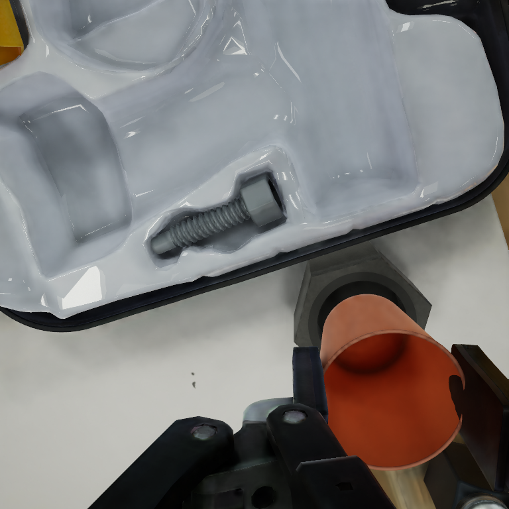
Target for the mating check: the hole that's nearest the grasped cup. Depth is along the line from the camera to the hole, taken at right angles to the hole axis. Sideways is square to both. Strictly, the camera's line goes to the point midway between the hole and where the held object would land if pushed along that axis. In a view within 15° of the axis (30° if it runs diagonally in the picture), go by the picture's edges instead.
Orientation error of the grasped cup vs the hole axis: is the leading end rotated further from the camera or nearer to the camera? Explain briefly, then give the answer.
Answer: Leading end at (364, 333)
50 mm back along its center line: (391, 399)
If it were straight, that would be at (387, 392)
The difference has a component of 7.2 px further from the camera
At about 3.51 px/mm, that's 7.2 / 3.51 = 2.1 mm
Its tail end leans asin(2.1 / 50) = 2° that way, so its leading end points nearer to the camera
Final answer: nearer
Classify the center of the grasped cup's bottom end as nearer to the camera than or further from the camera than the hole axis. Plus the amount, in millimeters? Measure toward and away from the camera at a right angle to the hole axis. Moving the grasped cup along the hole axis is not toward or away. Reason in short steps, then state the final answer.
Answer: Leading end at (364, 333), hole at (362, 324)
Gap along the axis ≈ 31.2 mm
Pushed straight in, it lands at (355, 309)
Its miss has a component of 16.4 px nearer to the camera
Scale that way ≈ 2.37 px/mm
Offset = 16.4 / 2.37 = 6.9 mm
Final answer: nearer, 6.9 mm
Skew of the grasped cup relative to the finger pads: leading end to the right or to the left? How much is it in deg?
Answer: right, 1°
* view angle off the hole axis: 19°
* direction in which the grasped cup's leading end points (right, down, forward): [0.04, -0.22, 0.97]
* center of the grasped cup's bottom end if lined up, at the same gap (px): (372, 350)
